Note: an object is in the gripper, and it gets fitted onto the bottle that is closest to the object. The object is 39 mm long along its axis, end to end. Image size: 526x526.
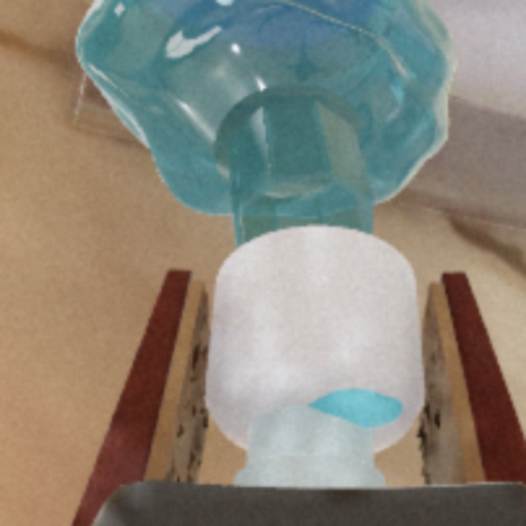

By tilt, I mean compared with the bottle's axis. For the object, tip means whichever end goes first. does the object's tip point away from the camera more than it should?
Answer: no
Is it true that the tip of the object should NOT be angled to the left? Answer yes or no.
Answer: no
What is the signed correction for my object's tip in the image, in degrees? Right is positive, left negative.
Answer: -8°
